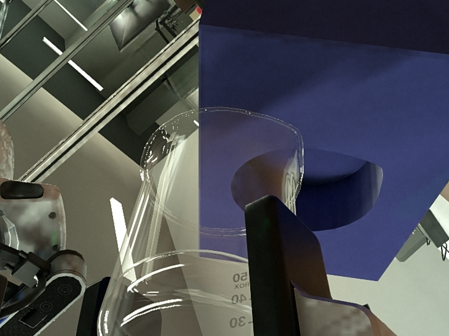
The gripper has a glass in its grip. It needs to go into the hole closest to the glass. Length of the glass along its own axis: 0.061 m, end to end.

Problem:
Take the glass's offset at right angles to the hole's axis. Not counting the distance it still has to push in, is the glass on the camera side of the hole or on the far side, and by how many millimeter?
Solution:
On the camera side, 19.1 mm.
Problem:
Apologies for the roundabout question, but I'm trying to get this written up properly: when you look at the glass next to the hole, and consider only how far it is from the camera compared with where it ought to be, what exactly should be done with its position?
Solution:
Move it farther from the camera
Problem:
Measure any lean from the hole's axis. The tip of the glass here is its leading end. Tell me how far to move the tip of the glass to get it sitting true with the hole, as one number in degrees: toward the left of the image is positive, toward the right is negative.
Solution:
-4°
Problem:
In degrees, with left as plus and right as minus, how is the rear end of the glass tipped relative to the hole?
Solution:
-4°
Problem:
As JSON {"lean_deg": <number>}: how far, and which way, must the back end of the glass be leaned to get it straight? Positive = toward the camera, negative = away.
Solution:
{"lean_deg": -15}
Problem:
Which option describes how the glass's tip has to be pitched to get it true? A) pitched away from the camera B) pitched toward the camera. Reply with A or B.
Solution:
B
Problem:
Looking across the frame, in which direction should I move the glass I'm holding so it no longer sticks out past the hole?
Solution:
To the right.
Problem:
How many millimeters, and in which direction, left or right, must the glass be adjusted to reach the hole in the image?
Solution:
26.4 mm, right
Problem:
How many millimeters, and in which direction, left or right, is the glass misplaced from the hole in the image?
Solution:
26.4 mm, left
